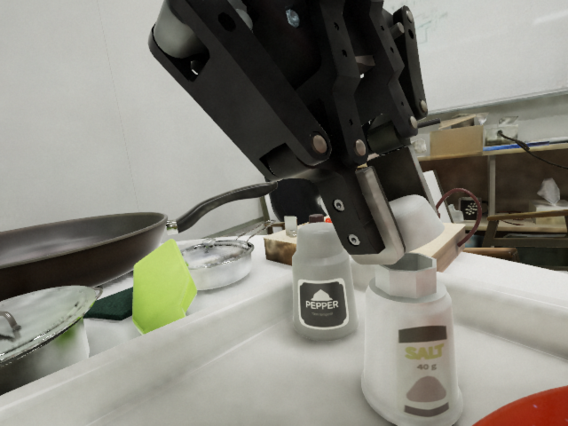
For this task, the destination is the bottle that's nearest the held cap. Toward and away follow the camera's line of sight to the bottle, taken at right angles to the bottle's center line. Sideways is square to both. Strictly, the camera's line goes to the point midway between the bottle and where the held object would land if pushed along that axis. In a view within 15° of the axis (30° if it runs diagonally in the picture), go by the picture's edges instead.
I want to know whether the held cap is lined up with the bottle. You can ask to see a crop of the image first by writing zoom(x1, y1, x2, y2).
zoom(360, 210, 480, 330)
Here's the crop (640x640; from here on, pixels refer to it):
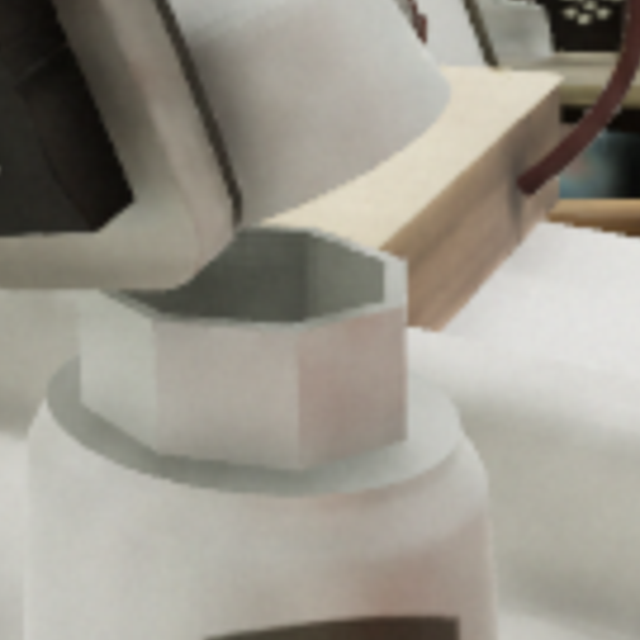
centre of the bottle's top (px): (239,270)
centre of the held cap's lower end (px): (240,158)
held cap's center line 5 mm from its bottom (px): (213,103)
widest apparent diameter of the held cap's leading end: 425 px
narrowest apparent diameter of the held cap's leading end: 120 px
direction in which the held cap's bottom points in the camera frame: [0.46, 0.89, 0.03]
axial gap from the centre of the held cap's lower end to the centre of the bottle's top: 11 mm
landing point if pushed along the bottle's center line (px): (243,280)
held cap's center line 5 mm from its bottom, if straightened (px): (238,98)
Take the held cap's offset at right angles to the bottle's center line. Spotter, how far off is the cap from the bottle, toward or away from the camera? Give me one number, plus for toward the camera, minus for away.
+2 mm
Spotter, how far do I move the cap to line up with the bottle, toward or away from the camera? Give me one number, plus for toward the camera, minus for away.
-2 mm
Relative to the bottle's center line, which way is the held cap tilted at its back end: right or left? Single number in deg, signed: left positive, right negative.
22.7
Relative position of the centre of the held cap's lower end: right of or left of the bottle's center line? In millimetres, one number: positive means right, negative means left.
0
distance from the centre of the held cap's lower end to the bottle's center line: 2 mm
